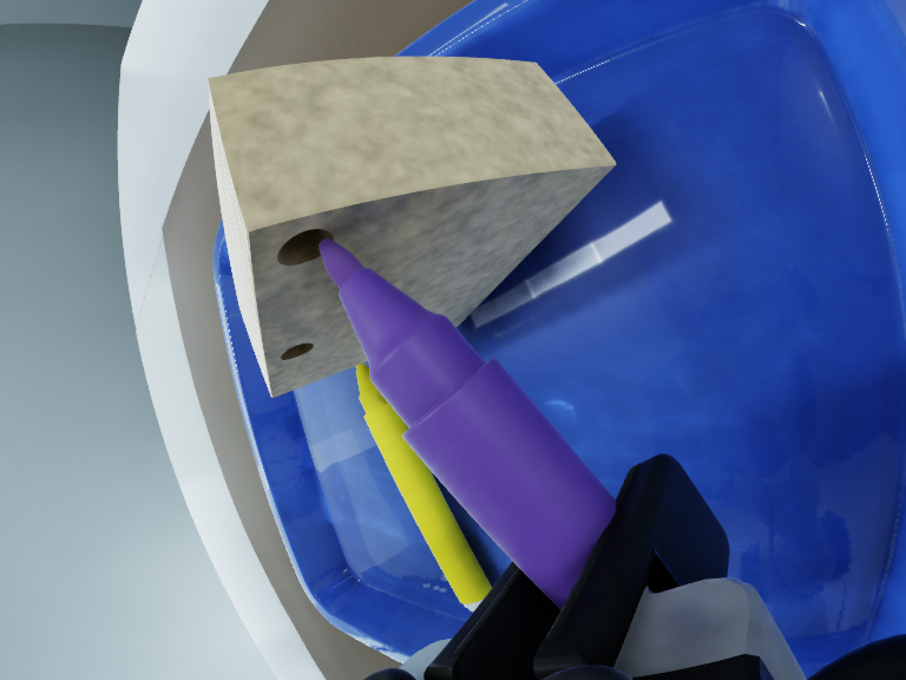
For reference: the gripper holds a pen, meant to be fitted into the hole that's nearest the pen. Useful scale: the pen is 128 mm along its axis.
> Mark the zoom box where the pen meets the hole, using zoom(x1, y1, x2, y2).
zoom(200, 130, 510, 440)
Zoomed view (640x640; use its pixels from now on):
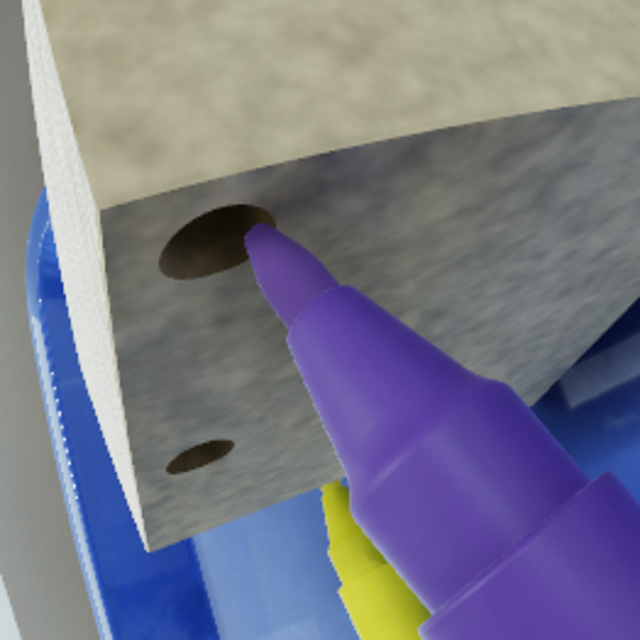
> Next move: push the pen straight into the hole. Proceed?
No. Swing the pen's tail end 14 degrees to the left, pivoting on its leading end. Move the pen 2.5 mm to the left and 0.5 mm further from the camera. Then slide it straight in.
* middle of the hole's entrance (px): (217, 243)
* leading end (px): (251, 227)
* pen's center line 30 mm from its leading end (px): (541, 577)
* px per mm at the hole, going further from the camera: 7.1
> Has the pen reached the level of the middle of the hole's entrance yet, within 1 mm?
yes
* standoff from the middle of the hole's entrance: 0.2 mm
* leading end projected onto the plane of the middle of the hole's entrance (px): (250, 225)
